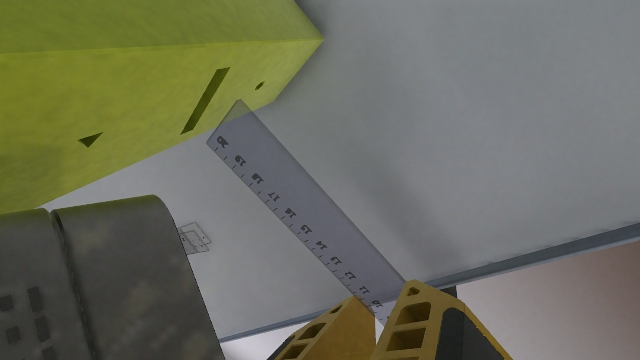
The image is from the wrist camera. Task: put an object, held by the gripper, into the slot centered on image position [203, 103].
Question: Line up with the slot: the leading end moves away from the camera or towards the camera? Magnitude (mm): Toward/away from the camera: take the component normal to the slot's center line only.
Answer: 12.3 mm towards
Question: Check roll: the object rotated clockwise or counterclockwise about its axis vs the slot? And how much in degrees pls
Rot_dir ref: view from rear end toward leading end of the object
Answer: 1° clockwise
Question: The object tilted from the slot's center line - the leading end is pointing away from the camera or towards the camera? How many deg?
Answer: 1° towards
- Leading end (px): [221, 122]
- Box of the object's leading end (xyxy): [205, 97, 240, 143]
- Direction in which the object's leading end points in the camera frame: [-0.66, -0.73, -0.17]
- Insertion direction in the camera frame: [-0.67, -0.73, -0.15]
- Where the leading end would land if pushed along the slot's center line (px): [212, 112]
